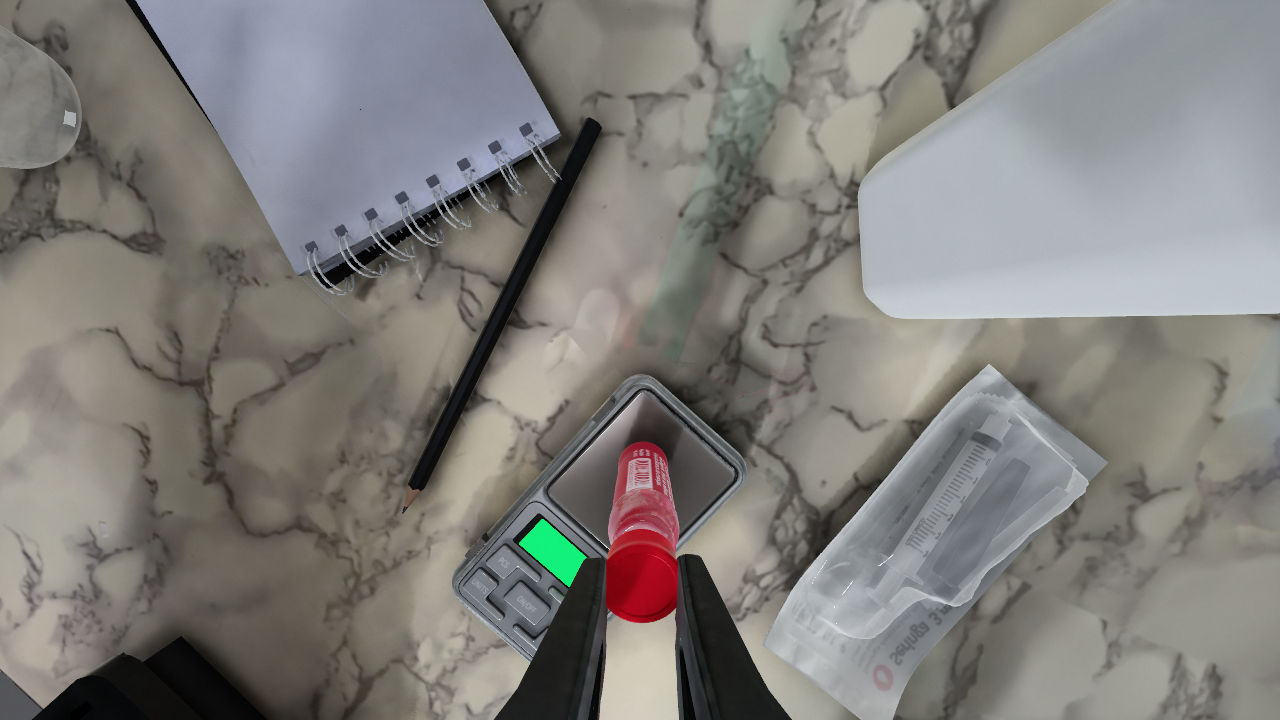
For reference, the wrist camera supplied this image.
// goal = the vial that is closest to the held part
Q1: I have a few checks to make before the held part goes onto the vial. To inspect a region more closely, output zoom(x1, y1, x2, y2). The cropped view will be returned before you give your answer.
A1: zoom(580, 480, 700, 600)
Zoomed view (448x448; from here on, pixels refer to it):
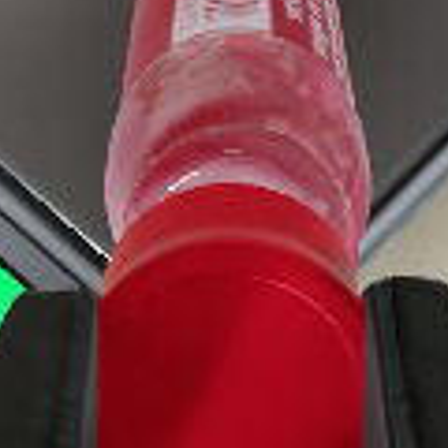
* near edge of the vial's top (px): (238, 144)

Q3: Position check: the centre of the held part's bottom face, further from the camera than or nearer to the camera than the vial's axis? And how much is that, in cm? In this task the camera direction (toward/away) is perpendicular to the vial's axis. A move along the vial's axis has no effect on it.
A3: 0.0 cm
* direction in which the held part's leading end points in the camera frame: [0.00, -0.15, 0.99]
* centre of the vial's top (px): (238, 261)
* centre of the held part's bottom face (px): (230, 299)
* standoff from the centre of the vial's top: 0.4 cm
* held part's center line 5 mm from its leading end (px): (230, 350)
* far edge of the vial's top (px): (239, 376)
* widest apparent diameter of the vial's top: 242 px
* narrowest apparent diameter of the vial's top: 229 px
